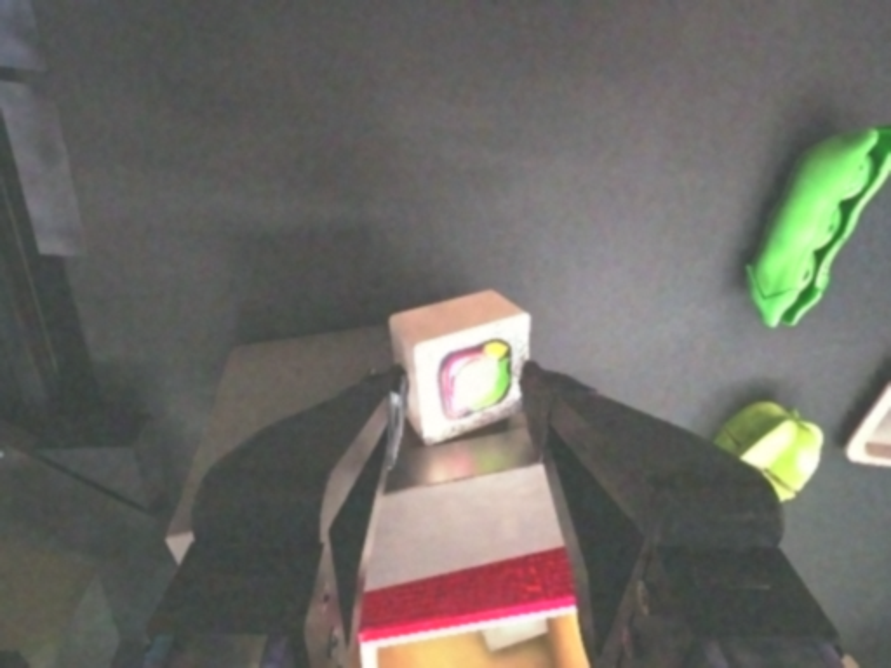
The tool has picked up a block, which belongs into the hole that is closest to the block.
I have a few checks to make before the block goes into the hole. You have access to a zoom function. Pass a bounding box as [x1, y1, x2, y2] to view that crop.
[330, 260, 550, 480]
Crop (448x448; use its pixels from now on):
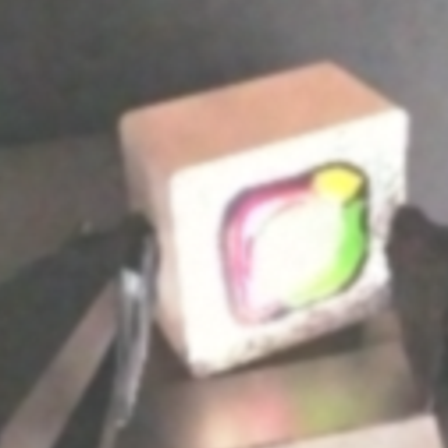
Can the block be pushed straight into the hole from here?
No. Twist the block 14° clockwise, as seen from its back end. Then slide it straight in.
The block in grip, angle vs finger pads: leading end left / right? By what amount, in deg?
right, 4°
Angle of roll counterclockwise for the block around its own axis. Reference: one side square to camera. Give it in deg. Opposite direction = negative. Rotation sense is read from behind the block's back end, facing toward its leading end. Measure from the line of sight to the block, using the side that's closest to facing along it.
26
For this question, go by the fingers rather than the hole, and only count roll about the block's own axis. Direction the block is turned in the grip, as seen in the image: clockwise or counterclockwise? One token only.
counterclockwise
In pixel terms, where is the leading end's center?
(270, 307)
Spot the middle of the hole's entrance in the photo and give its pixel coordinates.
(269, 317)
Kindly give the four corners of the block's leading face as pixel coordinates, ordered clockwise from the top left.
(142, 307), (335, 244), (401, 307), (192, 382)
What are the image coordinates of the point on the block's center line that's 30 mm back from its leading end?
(264, 148)
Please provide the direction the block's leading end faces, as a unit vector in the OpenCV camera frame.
[0.05, 0.87, 0.49]
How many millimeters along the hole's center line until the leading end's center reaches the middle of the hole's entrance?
1.8 mm
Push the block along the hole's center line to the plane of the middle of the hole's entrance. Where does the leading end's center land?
(271, 315)
